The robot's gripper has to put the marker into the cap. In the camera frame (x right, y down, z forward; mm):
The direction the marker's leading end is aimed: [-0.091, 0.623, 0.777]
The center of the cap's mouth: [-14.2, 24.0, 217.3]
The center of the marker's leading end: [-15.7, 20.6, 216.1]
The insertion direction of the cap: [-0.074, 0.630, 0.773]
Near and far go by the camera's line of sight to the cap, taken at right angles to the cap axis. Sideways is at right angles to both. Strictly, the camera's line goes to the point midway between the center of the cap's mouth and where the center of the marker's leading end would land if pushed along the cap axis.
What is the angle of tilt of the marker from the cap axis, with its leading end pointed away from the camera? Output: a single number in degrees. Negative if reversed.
0

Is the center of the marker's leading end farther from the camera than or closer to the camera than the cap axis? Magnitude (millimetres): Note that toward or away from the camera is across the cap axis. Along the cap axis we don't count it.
Farther, 1.9 mm

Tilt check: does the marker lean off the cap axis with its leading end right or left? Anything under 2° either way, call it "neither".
neither

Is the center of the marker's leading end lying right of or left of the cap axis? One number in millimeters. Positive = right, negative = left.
-1.7
